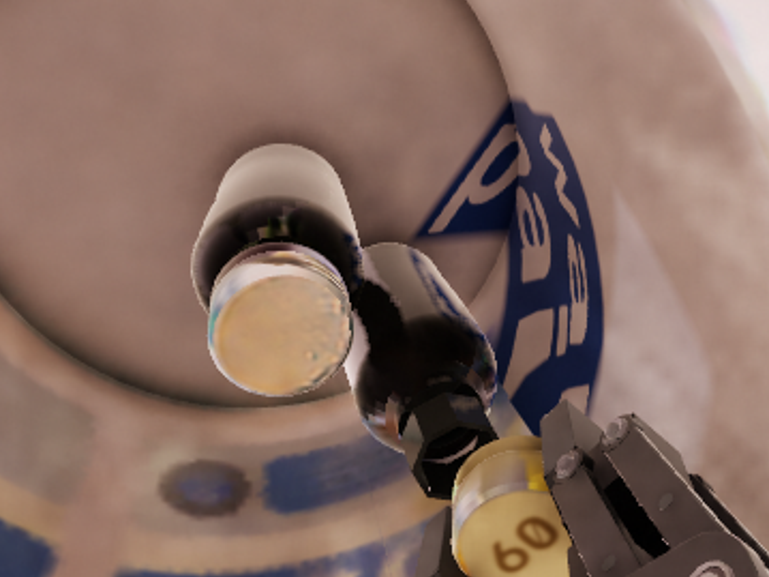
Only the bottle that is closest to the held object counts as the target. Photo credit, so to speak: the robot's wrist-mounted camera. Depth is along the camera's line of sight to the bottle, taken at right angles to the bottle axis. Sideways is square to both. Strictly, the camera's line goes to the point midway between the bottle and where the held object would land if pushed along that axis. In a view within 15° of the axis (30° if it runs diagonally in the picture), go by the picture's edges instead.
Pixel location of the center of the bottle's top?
x=459, y=462

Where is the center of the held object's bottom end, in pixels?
x=521, y=489

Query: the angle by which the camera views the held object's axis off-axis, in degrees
37°

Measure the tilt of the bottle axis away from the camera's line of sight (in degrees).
38°

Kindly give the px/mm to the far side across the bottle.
3.4

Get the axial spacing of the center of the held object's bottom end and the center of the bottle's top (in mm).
21 mm

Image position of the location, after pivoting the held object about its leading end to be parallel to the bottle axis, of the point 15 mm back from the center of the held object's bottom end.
x=547, y=537

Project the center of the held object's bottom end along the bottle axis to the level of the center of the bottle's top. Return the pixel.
x=490, y=434

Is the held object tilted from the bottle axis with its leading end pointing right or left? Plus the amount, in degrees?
Right, 16°

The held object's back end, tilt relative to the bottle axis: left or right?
Left

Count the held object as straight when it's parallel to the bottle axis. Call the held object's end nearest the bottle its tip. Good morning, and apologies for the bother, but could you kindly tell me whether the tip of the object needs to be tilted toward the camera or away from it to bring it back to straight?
Toward

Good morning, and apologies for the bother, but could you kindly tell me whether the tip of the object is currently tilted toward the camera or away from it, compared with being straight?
Away

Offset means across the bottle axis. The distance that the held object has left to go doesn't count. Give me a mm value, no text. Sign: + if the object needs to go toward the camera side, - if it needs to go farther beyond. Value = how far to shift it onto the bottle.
-3
